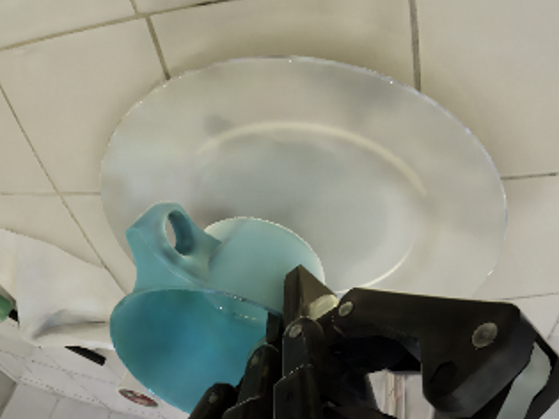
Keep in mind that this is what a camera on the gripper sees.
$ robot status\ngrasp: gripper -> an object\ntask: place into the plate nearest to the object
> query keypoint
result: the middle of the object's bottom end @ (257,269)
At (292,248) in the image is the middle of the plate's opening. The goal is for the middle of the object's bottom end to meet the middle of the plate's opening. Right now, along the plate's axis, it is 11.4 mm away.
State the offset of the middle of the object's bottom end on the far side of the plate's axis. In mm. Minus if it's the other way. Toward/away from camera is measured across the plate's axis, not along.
9
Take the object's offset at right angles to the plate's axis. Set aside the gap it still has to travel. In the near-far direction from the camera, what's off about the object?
It's too far from the camera.
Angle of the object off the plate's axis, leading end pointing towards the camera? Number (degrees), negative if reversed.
-11
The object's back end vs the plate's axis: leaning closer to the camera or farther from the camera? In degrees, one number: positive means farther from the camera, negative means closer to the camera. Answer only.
-11
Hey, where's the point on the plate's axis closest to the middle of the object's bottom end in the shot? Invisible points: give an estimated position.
(289,265)
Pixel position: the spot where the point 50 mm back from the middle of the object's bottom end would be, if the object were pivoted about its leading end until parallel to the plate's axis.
(235,356)
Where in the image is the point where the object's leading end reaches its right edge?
(321,286)
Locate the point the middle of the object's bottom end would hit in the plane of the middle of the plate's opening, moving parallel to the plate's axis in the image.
(261,252)
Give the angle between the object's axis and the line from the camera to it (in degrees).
44°
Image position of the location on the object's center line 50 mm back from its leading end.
(228,344)
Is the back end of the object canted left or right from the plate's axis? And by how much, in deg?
Left, 4°
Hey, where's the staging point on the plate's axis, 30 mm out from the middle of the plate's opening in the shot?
(283,296)
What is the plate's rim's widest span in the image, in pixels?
389 px
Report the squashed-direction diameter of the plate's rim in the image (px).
264 px
